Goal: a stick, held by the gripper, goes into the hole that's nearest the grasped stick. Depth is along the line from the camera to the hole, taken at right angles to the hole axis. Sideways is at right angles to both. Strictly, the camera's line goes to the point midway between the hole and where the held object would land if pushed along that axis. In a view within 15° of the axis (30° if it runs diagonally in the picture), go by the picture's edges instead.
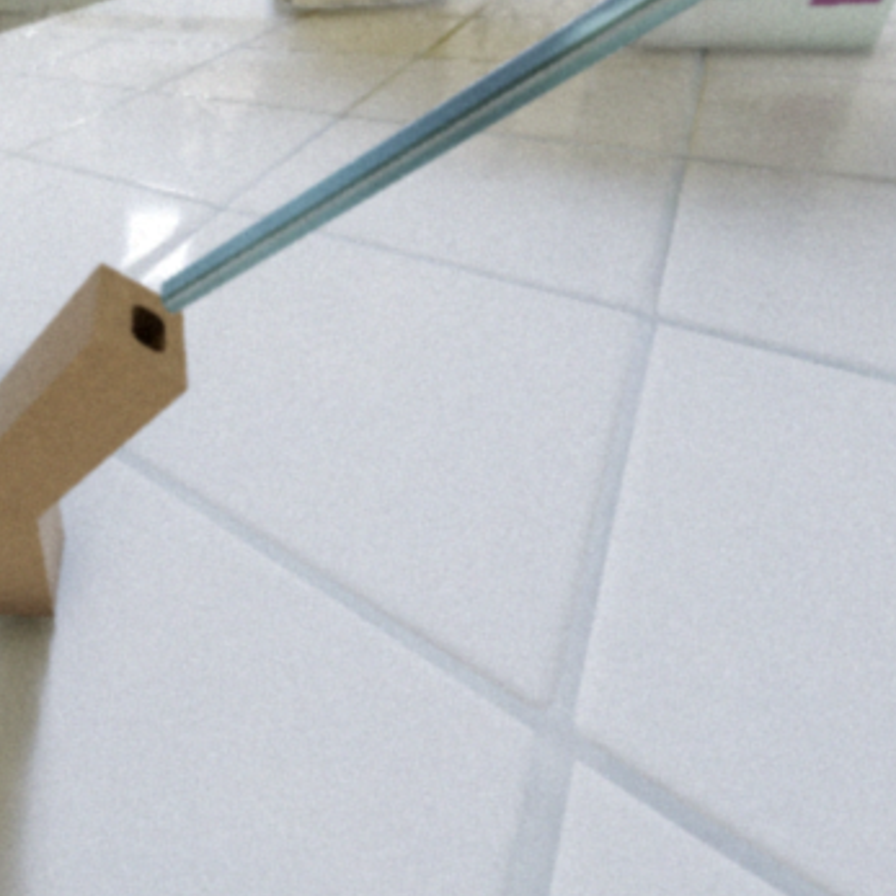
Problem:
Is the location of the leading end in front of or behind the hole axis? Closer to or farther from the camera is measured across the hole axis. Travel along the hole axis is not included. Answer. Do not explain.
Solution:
In front

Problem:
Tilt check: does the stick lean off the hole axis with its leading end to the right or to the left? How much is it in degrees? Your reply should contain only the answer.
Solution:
Left, 12°

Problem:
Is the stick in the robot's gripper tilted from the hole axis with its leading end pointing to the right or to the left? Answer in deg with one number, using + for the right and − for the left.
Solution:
-12

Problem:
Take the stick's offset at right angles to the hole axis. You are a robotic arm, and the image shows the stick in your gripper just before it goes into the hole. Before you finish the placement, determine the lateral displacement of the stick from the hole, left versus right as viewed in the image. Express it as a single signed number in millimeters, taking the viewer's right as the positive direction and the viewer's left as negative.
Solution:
-0.9 mm

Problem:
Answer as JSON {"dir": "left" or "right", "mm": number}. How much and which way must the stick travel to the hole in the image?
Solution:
{"dir": "right", "mm": 0.9}

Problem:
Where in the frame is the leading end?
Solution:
[168, 297]

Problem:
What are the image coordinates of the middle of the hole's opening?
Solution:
[148, 328]

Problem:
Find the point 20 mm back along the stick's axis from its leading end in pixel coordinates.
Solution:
[317, 205]

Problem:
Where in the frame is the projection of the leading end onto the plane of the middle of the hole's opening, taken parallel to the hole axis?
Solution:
[134, 331]

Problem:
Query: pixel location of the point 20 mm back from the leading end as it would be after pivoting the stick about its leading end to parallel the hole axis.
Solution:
[285, 178]
